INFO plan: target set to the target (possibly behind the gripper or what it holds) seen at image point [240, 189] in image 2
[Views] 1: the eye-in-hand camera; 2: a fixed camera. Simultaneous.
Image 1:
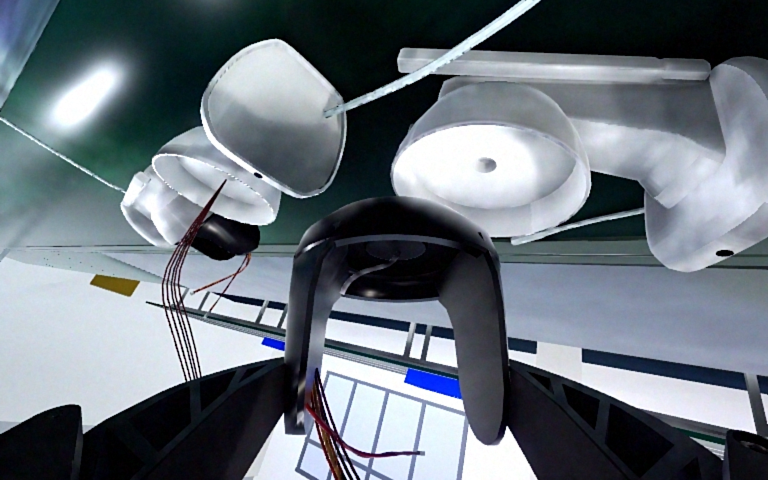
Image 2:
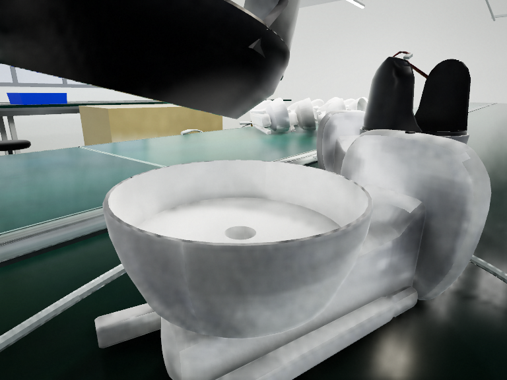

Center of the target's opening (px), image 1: [479, 192]
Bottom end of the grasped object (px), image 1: [395, 235]
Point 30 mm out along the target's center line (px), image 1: [471, 247]
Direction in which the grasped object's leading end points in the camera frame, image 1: [0.02, -0.90, 0.43]
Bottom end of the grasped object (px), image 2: [128, 93]
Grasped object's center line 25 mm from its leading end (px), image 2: [142, 1]
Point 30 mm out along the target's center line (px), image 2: [239, 102]
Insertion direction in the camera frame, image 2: [0.00, 0.96, 0.29]
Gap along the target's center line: 32.6 mm
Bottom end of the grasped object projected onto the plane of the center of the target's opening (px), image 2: [140, 200]
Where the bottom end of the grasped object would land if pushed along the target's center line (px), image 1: [411, 179]
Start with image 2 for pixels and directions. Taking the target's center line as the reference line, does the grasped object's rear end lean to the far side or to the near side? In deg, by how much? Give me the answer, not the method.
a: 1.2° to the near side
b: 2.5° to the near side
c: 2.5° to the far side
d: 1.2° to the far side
c
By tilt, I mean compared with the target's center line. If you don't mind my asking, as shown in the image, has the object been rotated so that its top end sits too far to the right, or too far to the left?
Its top end sits 13.5° too far to the right.
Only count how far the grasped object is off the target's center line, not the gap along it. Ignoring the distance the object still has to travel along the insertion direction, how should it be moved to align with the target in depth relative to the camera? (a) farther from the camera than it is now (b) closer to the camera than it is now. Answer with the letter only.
a
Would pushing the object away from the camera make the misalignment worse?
No
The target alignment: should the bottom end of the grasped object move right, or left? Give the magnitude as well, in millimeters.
Right, 33.5 mm
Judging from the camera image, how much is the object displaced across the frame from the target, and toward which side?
33.5 mm toward the left
